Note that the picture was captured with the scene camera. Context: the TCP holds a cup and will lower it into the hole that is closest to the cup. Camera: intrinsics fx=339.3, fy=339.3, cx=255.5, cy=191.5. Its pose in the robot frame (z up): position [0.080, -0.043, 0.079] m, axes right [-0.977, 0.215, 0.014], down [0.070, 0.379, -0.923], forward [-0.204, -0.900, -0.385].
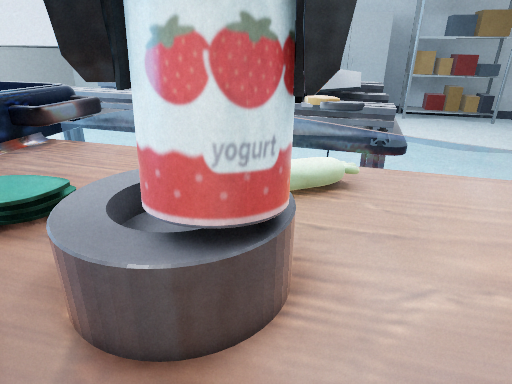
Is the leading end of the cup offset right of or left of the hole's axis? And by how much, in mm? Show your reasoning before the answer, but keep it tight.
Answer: Lower end at (217, 200), hole at (179, 198)
Gap along the axis ≈ 4.5 mm
Pushed straight in, it lands at (217, 213)
Its miss has a component of 37.1 px right
Scale that way ≈ 3.05 px/mm
Offset = 37.1 / 3.05 = 12.2 mm
Answer: 12.2 mm right

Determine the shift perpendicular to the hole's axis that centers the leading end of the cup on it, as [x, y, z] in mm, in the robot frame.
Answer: [11.7, -14.2, 0.0]

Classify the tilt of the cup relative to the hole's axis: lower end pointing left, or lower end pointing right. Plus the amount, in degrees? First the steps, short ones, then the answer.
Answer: Lower end at (217, 200)
50 mm back along its center line: (214, 24)
If it were straight, that would be at (211, 22)
The difference has a component of 4.2 px right
At about 3.84 px/mm, that's 4.2 / 3.84 = 1.1 mm
Its top leans asin(1.1 / 50) = 1° that way, so its lower end points left
Answer: 1° left

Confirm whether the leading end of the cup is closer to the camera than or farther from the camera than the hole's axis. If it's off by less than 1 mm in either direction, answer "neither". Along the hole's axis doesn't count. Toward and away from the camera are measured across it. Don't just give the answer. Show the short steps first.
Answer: Lower end at (217, 200), hole at (179, 198)
Gap along the axis ≈ 4.5 mm
Pushed straight in, it lands at (217, 213)
Its miss has a component of 17.4 px closer to the camera
Scale that way ≈ 1.26 px/mm
Offset = 17.4 / 1.26 = 13.8 mm
Answer: Closer

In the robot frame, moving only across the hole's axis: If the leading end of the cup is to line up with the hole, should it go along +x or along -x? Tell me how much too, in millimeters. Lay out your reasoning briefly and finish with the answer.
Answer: Move right ≈ -12.2 mm, along [-1.00, 0.04, 0.00]
Move farther from the camera ≈ 13.8 mm, along [-0.04, -1.00, 0.00]
x: -12.2 × -1.0 + 13.8 × -0.04 = 11.6 mm
Answer: 11.6 mm +x

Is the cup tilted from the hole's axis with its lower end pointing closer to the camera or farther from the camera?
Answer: Closer

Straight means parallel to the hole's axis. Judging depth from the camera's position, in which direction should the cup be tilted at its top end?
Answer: Toward the camera's position

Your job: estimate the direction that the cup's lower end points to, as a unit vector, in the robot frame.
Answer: [0.02, 0.08, -1.00]
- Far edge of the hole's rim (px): (181, 175)
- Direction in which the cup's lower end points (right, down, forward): [-0.02, 0.95, 0.30]
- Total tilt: 5°
